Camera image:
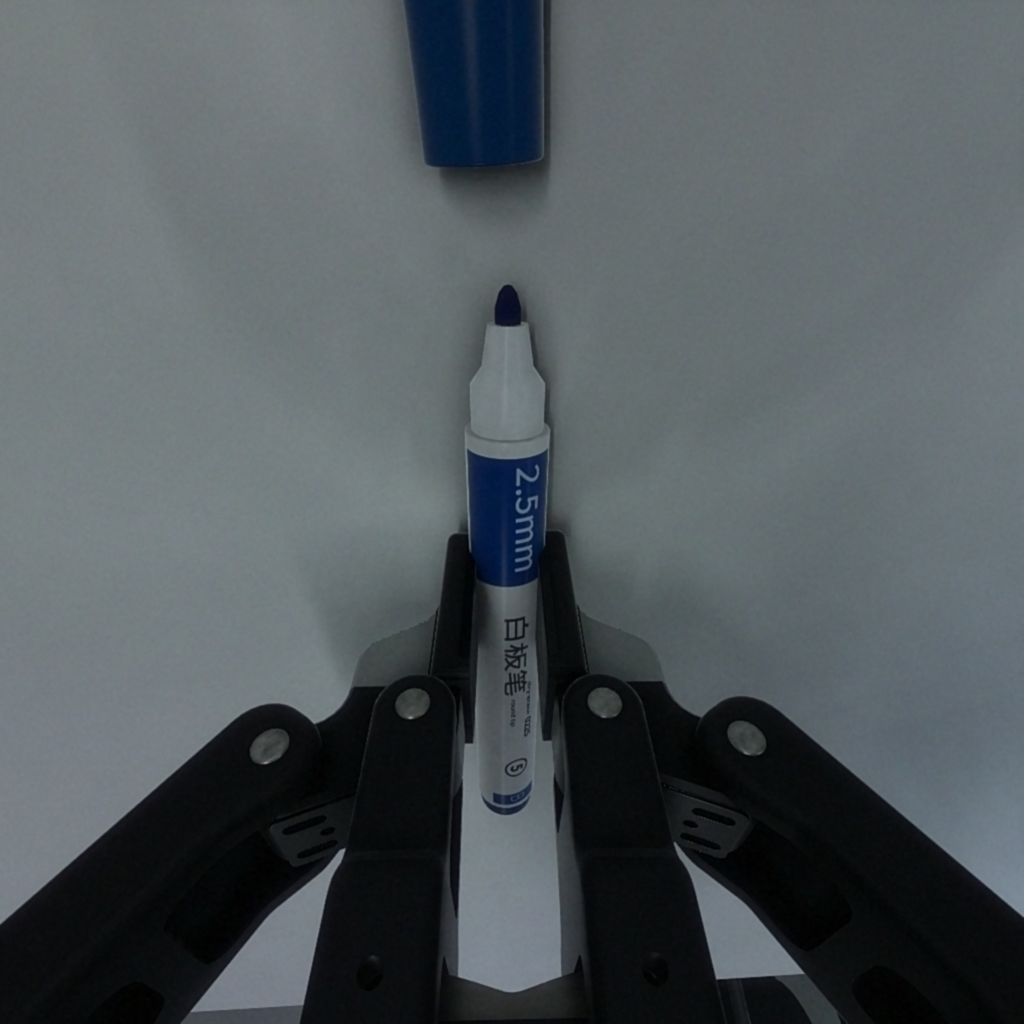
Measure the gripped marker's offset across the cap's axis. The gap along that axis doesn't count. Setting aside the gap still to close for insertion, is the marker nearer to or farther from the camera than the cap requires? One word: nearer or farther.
farther
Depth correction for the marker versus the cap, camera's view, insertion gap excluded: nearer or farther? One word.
nearer
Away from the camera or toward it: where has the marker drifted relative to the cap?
Away from it
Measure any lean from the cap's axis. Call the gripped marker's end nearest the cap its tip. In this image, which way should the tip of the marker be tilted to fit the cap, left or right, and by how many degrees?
Left, 3.3 degrees
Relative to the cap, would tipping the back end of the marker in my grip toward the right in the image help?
Yes
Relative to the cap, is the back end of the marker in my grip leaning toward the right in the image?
No
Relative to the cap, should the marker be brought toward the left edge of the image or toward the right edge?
It should be brought toward the left edge.
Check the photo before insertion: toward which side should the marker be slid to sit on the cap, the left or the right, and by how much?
The left, 3 mm
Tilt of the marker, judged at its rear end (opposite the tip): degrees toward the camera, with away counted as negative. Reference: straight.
10.0°
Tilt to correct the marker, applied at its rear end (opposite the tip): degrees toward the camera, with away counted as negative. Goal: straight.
-10.0°
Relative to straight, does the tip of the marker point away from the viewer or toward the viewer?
away
